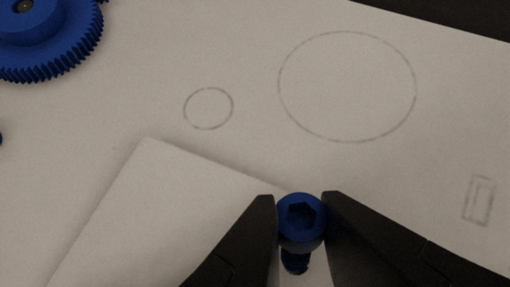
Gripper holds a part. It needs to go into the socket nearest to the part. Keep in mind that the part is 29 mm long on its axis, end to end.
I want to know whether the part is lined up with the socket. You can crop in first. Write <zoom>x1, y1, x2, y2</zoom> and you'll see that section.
<zoom>260, 177, 370, 287</zoom>
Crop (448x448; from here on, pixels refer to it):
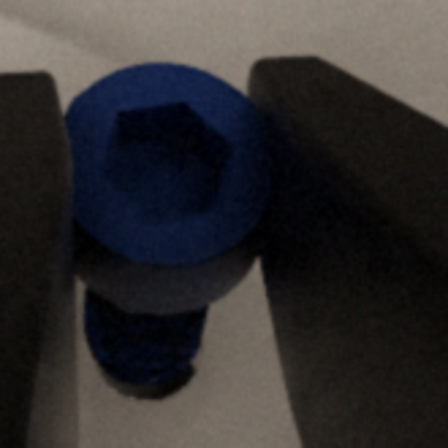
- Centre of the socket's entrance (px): (146, 344)
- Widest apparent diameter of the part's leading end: 121 px
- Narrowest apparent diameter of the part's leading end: 112 px
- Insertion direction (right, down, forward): [0.08, 0.48, 0.87]
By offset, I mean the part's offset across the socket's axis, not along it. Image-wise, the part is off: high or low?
Low
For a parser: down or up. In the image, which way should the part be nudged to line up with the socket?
up
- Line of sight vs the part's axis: 20°
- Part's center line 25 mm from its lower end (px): (161, 183)
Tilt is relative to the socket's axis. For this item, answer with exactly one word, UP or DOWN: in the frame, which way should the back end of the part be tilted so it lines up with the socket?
DOWN
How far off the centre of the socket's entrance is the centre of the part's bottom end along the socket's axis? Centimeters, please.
Unclear when looking along the axis: roughly 1.50 to 3.20 cm. A look from the side would settle it.
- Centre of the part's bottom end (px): (142, 328)
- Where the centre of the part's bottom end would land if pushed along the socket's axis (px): (141, 396)
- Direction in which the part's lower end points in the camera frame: [0.03, 0.56, 0.83]
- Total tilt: 6°
